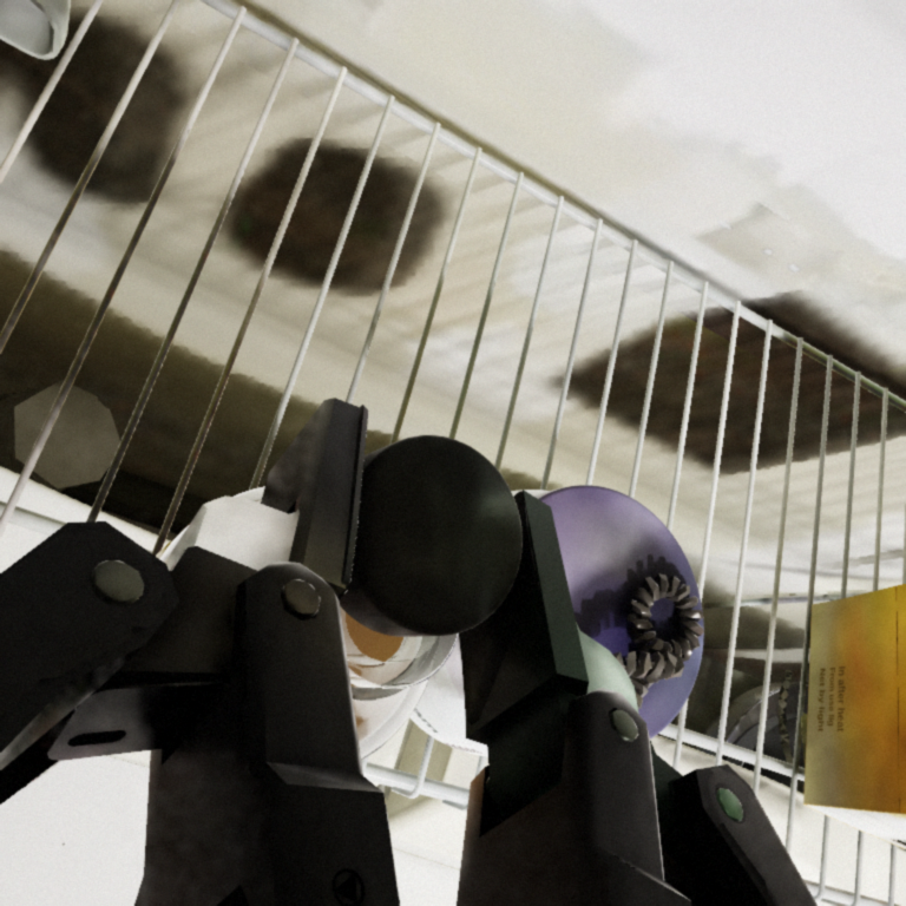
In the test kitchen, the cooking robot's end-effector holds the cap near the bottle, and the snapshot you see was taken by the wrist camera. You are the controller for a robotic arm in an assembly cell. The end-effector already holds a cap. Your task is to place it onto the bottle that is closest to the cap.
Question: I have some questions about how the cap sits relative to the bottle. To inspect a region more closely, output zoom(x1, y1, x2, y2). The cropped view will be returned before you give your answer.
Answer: zoom(180, 250, 710, 780)
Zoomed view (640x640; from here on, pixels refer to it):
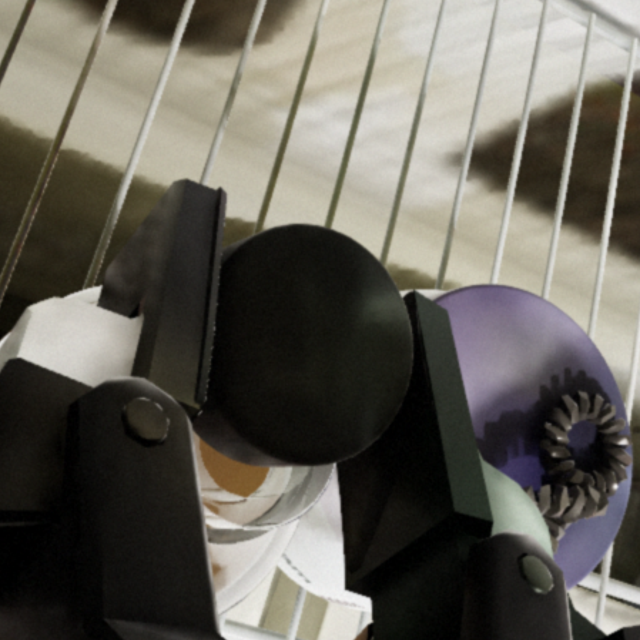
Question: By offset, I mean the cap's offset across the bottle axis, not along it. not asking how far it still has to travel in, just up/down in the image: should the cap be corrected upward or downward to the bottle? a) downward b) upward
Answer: a
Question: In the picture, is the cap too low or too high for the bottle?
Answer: It's too high in the picture.
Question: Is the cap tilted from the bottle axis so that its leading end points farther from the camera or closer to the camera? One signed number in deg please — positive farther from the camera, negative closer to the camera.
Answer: -3
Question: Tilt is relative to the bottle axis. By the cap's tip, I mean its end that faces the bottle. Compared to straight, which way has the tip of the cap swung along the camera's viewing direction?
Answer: Toward the camera
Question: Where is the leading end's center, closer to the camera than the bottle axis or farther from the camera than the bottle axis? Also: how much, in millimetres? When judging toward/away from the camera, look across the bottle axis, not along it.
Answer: Closer, 1.0 mm
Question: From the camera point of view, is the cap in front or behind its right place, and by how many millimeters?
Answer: In front, 1.0 mm
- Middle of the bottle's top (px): [264, 439]
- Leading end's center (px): [270, 350]
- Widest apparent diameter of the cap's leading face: 228 px
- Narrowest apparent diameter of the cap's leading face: 202 px
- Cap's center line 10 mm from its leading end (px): [306, 343]
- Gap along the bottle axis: 9.8 mm
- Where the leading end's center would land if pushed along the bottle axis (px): [242, 359]
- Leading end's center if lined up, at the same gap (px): [294, 436]
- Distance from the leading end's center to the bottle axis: 11.7 mm
